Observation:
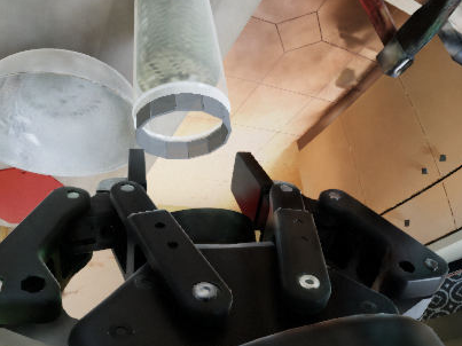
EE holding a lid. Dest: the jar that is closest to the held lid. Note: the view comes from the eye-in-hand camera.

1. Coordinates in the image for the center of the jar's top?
(183, 136)
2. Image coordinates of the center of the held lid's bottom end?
(195, 234)
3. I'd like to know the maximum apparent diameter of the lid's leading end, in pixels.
118 px
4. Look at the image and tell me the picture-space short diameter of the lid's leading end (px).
47 px
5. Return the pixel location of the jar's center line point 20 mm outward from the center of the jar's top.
(185, 176)
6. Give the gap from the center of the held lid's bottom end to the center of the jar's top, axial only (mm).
43.9 mm
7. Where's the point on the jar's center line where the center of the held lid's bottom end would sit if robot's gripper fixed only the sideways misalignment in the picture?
(188, 229)
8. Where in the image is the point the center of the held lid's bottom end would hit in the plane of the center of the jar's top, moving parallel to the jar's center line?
(189, 145)
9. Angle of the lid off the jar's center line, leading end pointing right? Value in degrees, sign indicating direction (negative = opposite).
-1
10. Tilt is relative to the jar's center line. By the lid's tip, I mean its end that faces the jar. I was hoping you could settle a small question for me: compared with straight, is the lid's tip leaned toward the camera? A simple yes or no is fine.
No
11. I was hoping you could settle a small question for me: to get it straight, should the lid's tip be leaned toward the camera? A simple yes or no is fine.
Yes
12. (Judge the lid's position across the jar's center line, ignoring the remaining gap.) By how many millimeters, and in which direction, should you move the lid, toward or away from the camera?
8.1 mm toward the camera
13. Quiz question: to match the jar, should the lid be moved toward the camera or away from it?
Toward it
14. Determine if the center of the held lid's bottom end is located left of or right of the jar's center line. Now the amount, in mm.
right, 2.5 mm
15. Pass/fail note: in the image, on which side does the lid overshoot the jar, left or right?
Right
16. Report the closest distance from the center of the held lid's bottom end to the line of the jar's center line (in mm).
8.5 mm
